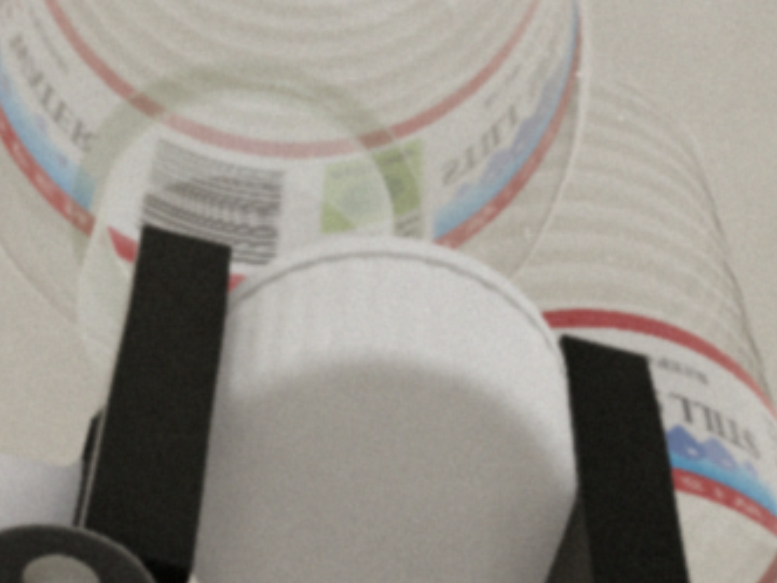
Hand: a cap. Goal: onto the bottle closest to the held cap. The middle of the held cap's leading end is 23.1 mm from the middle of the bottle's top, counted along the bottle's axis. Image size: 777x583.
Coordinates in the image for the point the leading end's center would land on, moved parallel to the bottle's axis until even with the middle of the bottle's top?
x=380, y=251

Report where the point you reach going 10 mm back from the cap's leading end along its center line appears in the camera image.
x=375, y=482

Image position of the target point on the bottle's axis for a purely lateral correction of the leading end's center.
x=224, y=380

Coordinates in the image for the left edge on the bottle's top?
x=67, y=215

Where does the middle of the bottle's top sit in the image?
x=246, y=230

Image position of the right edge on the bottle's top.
x=424, y=246

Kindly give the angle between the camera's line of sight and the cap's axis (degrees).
34 deg

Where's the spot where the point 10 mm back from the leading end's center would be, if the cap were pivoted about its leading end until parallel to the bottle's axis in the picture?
x=375, y=481

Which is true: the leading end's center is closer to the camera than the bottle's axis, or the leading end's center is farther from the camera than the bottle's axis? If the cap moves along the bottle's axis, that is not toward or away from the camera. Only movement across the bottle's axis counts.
farther

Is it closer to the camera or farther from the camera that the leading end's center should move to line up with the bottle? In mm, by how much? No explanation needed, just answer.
closer, 0.9 mm

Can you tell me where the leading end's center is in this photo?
x=377, y=402

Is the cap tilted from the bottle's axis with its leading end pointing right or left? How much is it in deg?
0 deg
